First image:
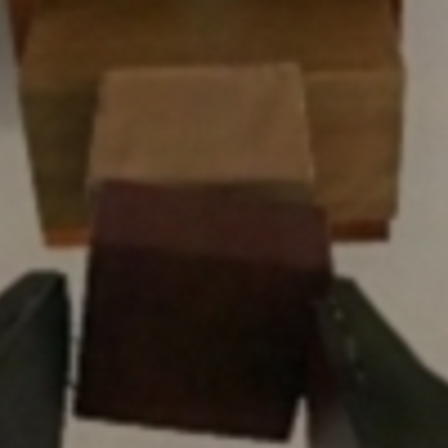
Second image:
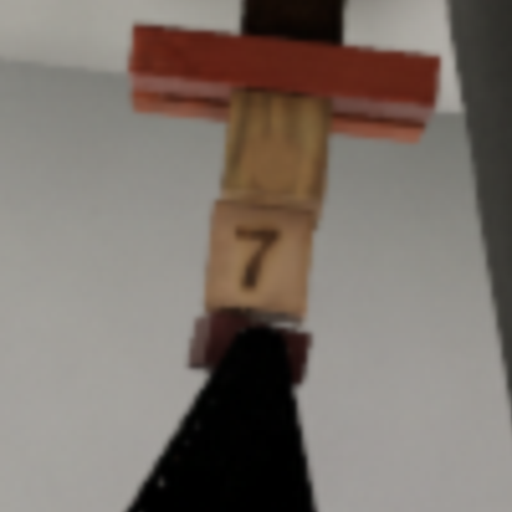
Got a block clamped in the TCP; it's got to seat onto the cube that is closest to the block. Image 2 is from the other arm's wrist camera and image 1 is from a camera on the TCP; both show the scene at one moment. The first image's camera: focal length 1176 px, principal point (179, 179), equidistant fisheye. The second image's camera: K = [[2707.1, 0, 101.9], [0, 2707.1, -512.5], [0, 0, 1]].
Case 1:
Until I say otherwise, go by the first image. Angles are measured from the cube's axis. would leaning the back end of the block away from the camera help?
yes
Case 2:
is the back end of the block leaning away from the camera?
no
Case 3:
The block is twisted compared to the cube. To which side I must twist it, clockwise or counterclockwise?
Counterclockwise
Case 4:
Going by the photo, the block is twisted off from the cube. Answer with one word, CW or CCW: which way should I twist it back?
CCW
